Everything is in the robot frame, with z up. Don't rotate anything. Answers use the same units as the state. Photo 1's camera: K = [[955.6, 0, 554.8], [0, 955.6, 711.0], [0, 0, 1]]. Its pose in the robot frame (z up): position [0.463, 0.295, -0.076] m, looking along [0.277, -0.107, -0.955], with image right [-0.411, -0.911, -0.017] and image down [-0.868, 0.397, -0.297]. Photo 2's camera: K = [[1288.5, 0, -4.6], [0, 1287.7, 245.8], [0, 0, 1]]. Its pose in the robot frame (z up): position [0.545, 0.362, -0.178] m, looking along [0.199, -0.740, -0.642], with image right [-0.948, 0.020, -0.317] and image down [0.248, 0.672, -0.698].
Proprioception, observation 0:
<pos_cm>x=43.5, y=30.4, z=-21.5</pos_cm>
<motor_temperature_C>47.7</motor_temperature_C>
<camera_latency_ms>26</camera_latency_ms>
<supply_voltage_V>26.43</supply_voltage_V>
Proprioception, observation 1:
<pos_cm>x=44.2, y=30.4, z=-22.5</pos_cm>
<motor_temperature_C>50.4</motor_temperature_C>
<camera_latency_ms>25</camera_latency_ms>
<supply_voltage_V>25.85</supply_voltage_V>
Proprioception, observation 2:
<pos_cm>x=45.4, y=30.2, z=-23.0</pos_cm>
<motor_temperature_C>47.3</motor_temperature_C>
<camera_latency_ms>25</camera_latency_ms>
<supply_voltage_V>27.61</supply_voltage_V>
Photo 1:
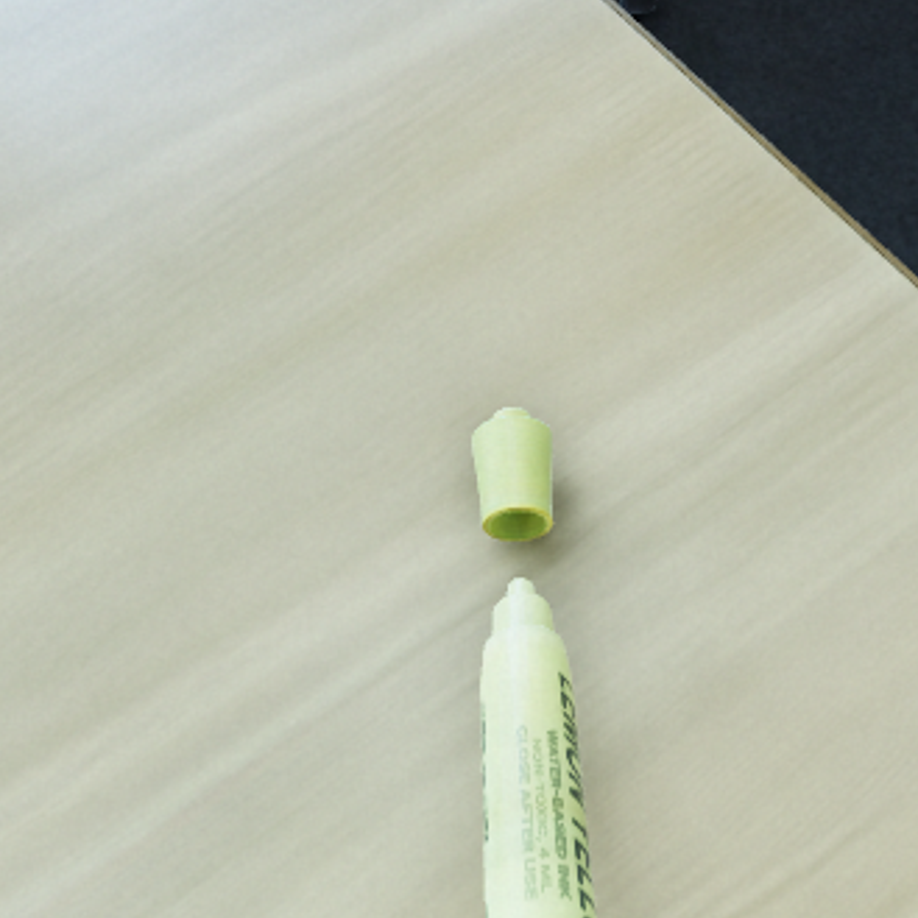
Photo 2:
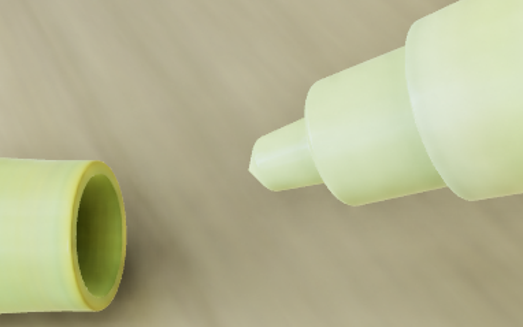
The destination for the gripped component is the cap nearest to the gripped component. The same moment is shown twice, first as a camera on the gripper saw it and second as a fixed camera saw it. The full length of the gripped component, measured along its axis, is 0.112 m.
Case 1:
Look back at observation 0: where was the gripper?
x=43.5, y=30.4, z=-21.5
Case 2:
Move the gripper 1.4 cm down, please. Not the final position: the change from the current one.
x=0.0, y=0.0, z=-1.4
